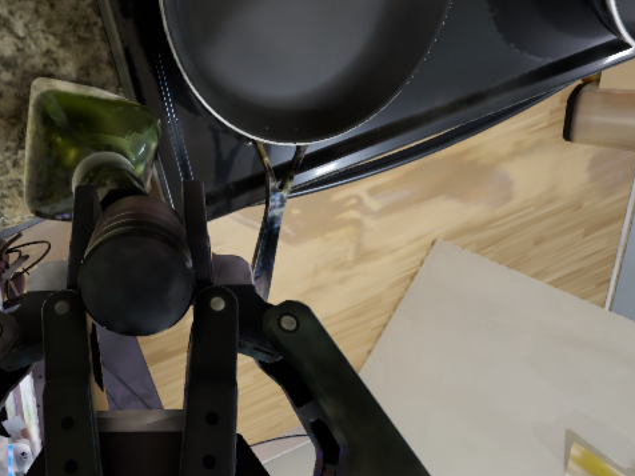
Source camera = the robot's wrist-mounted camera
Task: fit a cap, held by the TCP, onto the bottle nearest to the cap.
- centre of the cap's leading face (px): [140, 239]
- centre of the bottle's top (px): [126, 217]
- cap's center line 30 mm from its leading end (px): [137, 280]
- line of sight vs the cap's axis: 22 degrees
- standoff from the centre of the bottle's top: 23.0 mm
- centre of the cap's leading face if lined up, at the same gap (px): [140, 239]
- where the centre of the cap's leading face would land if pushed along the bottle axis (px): [126, 217]
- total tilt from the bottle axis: 15 degrees
